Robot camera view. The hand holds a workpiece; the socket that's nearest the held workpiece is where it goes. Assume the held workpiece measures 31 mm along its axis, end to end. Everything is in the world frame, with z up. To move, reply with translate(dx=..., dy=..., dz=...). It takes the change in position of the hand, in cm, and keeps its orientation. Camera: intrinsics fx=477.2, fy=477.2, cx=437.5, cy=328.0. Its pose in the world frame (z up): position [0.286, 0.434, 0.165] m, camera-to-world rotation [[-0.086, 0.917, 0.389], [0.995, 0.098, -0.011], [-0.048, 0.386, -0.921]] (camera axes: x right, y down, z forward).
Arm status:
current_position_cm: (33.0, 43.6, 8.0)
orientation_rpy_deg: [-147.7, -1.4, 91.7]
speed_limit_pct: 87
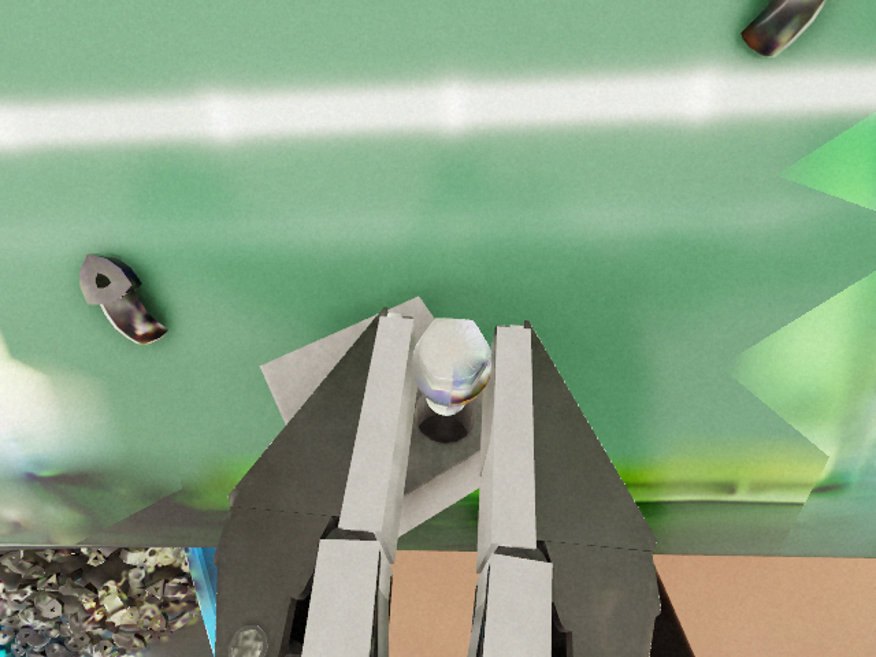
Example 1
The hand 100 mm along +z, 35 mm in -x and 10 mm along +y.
translate(dx=-3.5, dy=1.0, dz=10.0)
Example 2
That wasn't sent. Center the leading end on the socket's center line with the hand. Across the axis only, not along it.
translate(dx=0.0, dy=0.0, dz=0.0)
